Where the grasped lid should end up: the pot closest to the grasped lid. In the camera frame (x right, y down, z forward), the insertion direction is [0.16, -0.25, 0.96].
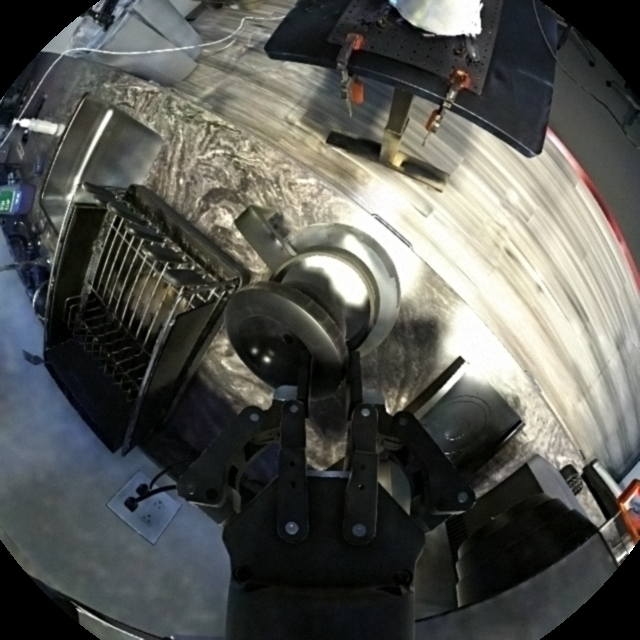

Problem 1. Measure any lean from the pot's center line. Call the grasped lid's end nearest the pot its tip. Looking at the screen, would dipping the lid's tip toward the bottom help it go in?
Yes

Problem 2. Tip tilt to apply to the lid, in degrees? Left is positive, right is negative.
+18°

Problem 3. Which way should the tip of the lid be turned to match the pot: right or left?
Left

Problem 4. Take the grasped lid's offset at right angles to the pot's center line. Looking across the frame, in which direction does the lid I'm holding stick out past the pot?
To the left.

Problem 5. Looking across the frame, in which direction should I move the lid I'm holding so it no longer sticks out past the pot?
To the right.

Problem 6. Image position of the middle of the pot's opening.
[316, 309]

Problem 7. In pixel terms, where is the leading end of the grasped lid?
[306, 318]

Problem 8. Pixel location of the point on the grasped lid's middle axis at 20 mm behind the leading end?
[292, 334]

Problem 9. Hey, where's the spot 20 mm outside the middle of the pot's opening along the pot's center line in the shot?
[312, 315]

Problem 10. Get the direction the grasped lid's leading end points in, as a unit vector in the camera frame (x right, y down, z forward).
[0.45, -0.55, 0.71]

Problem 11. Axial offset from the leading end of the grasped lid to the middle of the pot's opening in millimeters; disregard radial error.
Unclear at this size: probably 24 to 48 mm. A closer look would help.

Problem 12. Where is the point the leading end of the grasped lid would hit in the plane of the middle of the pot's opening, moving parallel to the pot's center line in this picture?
[314, 309]
